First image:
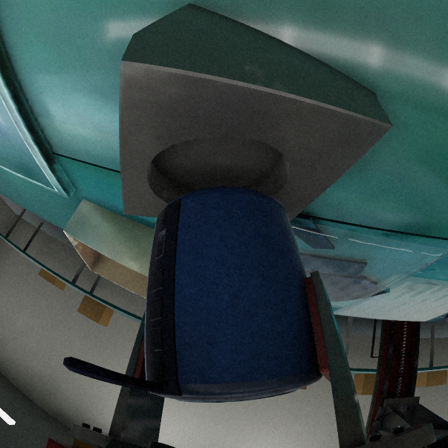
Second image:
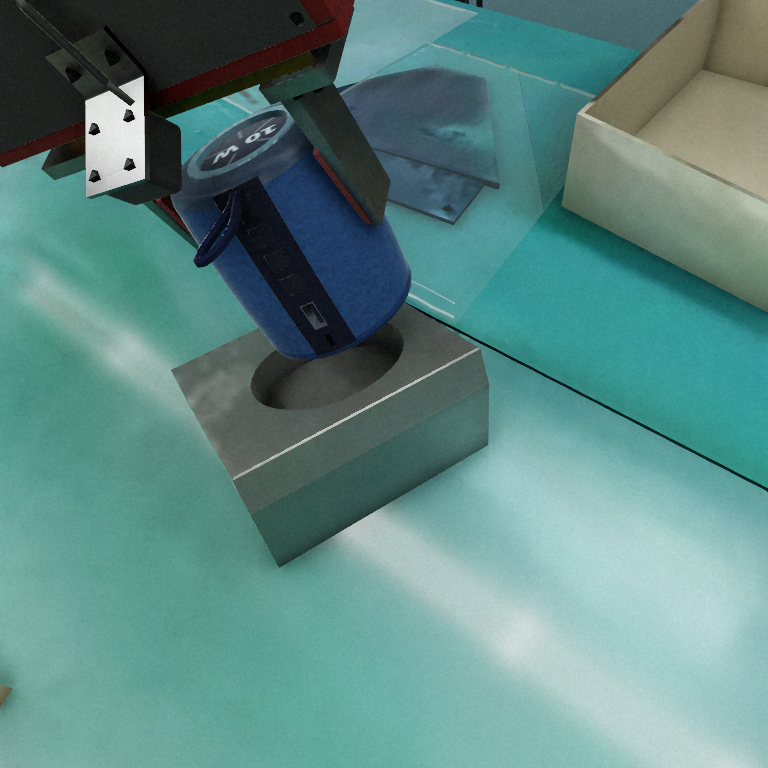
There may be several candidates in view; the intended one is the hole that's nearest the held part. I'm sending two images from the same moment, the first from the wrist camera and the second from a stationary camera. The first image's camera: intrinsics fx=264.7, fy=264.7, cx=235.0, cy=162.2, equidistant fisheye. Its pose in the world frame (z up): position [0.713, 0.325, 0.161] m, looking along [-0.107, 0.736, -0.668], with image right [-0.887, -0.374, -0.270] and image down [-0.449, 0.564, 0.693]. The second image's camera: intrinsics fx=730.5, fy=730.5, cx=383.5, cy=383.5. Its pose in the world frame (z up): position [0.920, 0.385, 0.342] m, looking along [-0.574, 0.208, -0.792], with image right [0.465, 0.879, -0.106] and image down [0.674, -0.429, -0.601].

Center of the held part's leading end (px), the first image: (222, 229)
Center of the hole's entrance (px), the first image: (218, 182)
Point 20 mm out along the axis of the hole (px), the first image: (220, 216)
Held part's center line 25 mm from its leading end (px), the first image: (225, 269)
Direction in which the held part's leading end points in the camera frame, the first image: [-0.09, -0.67, 0.74]
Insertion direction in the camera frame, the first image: [-0.09, -0.81, 0.58]
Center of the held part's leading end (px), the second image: (340, 305)
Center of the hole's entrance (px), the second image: (326, 361)
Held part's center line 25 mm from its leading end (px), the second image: (316, 264)
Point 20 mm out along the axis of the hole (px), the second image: (312, 325)
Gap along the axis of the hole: 1.97 cm
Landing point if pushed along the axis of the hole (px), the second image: (353, 340)
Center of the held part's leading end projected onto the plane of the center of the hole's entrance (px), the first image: (220, 198)
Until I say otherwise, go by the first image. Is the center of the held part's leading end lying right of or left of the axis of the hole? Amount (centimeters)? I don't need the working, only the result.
Right, 0.05 cm
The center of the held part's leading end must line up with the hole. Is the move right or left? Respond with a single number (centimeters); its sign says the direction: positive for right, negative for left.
-0.05
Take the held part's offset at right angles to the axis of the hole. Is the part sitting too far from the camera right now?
Yes
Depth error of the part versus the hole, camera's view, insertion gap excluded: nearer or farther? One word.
farther
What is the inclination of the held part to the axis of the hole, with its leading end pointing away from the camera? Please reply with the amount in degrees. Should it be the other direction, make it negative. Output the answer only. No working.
12
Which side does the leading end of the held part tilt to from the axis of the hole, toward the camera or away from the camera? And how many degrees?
Away, 12°
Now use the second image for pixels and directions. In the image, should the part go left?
Yes
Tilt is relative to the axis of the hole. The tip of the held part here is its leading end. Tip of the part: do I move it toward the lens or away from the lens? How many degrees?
Toward the lens, 6°
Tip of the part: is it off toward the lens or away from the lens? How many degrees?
Away from the lens, 6°
